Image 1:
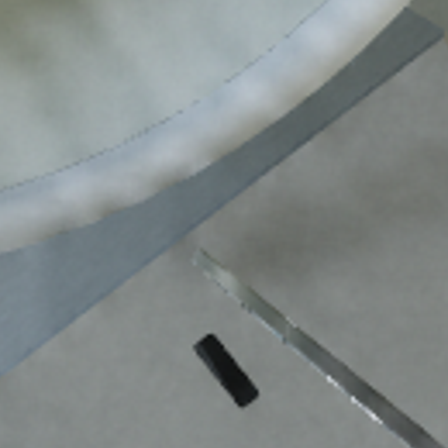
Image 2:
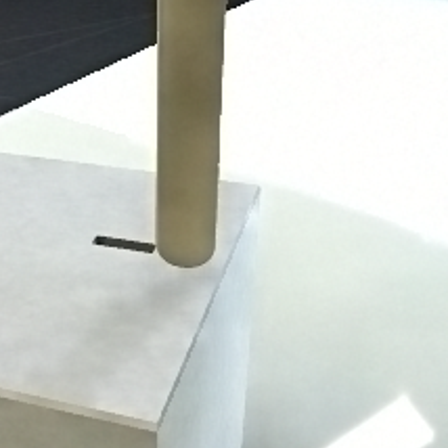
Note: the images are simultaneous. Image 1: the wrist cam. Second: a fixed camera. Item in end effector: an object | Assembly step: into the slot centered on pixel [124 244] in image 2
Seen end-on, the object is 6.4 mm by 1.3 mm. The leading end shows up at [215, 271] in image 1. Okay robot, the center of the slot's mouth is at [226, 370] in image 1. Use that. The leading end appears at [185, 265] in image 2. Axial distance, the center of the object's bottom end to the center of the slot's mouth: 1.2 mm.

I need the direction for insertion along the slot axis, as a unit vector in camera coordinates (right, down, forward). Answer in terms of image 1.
[-0.20, -0.30, 0.93]

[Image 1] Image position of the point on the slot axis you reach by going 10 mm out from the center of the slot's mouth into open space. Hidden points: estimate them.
[251, 409]

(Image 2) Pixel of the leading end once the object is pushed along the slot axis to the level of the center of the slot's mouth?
[184, 274]

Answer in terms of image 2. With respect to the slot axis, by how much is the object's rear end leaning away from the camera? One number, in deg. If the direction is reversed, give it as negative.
-5

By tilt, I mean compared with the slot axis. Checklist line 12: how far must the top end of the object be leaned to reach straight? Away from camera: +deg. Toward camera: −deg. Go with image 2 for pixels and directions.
5°

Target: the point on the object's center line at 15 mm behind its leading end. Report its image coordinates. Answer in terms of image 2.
[187, 150]

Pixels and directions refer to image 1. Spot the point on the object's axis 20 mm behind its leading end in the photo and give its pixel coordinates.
[283, 329]

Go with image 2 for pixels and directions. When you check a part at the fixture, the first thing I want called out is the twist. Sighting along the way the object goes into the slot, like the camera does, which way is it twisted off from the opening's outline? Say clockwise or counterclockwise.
counterclockwise

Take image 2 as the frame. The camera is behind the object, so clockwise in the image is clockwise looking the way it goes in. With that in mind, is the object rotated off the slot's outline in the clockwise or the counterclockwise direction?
It's rotated off in the counterclockwise direction.

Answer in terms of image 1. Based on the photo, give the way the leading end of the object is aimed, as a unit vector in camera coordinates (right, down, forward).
[-0.27, -0.24, 0.93]

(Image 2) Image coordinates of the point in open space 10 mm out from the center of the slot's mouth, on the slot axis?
[125, 169]

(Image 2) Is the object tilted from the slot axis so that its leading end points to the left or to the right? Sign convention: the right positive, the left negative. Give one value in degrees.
1

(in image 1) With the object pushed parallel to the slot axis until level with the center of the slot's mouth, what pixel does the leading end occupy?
[212, 268]

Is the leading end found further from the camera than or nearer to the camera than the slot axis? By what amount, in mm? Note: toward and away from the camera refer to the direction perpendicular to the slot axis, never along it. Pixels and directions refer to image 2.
6.1 mm nearer
